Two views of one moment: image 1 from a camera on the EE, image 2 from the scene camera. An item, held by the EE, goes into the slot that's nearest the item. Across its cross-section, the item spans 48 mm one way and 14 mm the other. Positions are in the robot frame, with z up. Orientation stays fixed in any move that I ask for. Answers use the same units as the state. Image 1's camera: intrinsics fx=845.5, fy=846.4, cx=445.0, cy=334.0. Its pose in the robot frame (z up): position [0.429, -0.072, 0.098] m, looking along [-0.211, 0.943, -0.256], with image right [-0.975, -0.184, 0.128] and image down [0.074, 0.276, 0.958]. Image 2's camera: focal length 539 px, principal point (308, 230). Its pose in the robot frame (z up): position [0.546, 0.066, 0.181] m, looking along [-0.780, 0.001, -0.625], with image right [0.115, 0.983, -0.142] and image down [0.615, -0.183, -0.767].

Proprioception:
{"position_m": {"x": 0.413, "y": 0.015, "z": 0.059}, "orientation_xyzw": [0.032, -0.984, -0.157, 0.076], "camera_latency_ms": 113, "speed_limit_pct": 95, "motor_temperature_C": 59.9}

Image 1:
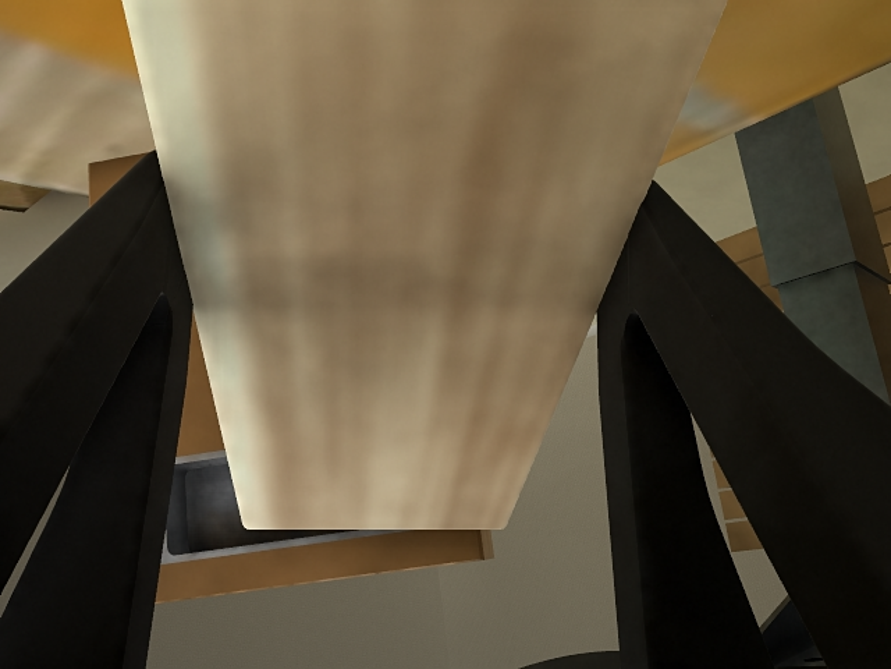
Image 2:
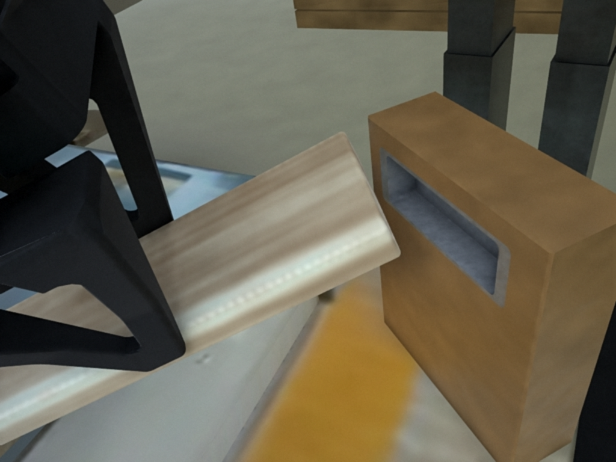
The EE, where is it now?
{"x": 0.413, "y": 0.015, "z": 0.059}

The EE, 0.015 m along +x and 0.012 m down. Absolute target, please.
{"x": 0.428, "y": 0.015, "z": 0.047}

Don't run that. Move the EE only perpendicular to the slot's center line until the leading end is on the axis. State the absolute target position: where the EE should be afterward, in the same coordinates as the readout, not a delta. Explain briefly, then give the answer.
Now at {"x": 0.413, "y": 0.015, "z": 0.059}
Move by {"x": 0.019, "y": 0.006, "z": -0.004}
x: 0.413 + 0.019 = 0.432
y: 0.015 + 0.006 = 0.021
z: 0.059 - 0.004 = 0.055
=> {"x": 0.432, "y": 0.021, "z": 0.055}
